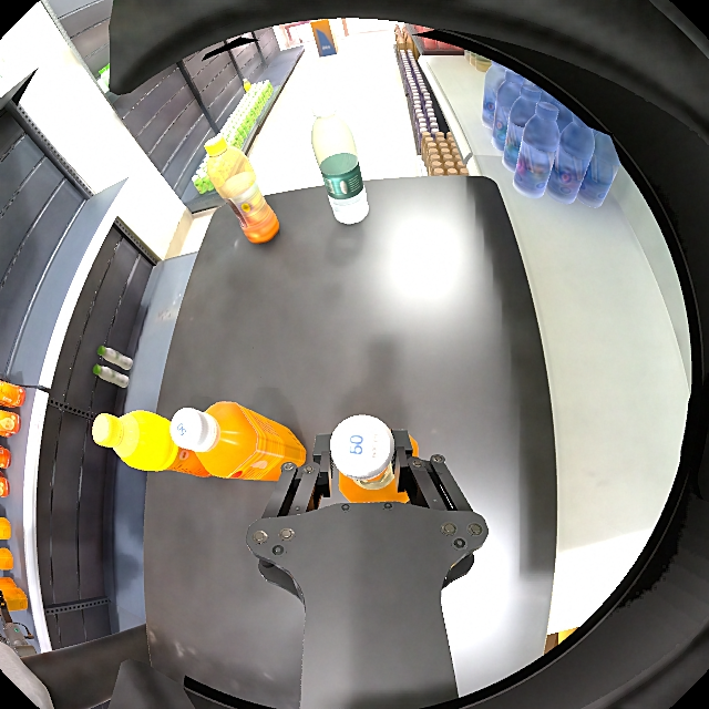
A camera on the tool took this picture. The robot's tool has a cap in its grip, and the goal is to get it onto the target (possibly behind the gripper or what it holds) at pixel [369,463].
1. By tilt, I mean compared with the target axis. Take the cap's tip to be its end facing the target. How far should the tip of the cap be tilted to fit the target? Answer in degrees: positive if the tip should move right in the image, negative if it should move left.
+9°

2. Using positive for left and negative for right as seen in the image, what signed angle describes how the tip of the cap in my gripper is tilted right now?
9°

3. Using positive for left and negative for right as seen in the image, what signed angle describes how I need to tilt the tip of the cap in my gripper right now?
-9°

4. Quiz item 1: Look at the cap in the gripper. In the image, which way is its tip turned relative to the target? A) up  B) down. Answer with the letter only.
B

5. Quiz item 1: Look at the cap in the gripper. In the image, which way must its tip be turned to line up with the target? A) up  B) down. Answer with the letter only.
A

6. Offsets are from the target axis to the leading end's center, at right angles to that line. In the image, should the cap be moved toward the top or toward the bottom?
Bottom

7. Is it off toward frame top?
Yes

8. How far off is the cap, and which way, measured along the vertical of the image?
5.7 mm toward the top
